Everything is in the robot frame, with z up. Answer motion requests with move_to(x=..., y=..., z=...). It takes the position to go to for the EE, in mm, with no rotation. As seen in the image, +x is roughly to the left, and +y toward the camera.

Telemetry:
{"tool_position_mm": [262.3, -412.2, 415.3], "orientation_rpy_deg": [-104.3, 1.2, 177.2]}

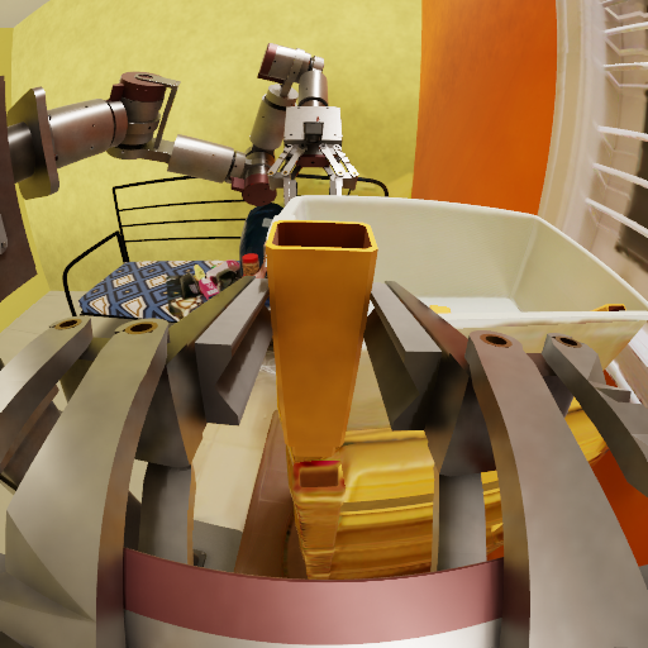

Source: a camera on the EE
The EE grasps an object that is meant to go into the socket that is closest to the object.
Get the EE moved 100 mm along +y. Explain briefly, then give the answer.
Now at [262.3, -412.2, 415.3]
Move by [0.0, 100.0, 0.0]
x: 262.3 + 0.0 = 262.3
y: -412.2 + 100.0 = -312.2
z: 415.3 + 0.0 = 415.3
Final answer: move_to(x=262.3, y=-312.2, z=415.3)
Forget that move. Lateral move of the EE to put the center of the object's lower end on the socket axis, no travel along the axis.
move_to(x=259.0, y=-405.3, z=415.3)
